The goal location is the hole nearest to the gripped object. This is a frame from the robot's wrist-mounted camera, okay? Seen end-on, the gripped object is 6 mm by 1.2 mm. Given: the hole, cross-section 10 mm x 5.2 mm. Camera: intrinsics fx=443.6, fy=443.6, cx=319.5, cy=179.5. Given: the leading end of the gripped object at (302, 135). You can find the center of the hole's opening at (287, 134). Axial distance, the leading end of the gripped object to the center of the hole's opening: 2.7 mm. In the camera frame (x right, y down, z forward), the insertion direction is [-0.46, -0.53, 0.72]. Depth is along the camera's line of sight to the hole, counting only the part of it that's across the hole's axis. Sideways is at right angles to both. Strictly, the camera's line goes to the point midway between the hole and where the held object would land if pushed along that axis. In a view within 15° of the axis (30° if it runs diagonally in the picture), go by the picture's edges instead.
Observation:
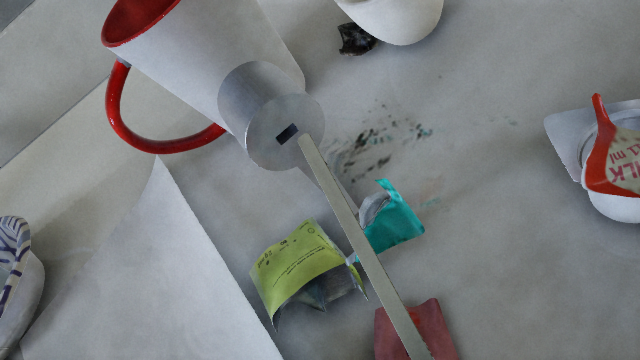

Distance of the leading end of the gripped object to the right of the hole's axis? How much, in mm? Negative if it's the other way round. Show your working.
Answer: Leading end at (302, 135), hole at (287, 134)
Gap along the axis ≈ 2.7 mm
Pushed straight in, it lands at (299, 132)
Its miss has a component of 10.3 px to the right
Scale that way ≈ 2.38 px/mm
Offset = 10.3 / 2.38 = 4.3 mm
=> 4.3
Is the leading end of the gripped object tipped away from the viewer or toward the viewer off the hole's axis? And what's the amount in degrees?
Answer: Toward, 12°
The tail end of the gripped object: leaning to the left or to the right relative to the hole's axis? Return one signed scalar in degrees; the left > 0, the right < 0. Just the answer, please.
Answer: 11
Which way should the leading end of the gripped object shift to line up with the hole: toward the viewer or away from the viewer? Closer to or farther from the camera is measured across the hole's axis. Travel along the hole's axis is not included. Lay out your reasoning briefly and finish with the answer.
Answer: Leading end at (302, 135), hole at (287, 134)
Gap along the axis ≈ 2.7 mm
Pushed straight in, it lands at (299, 132)
Its miss has a component of 7.4 px away from the viewer
Scale that way ≈ 1.9 px/mm
Offset = 7.4 / 1.9 = 3.9 mm
=> Toward
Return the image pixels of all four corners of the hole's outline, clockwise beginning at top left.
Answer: (274, 138), (293, 122), (299, 130), (281, 145)
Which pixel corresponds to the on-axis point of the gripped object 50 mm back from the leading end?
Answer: (354, 231)
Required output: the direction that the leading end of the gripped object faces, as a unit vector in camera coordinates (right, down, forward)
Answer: [-0.39, -0.74, 0.55]
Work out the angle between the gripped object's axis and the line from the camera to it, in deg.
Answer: 51°
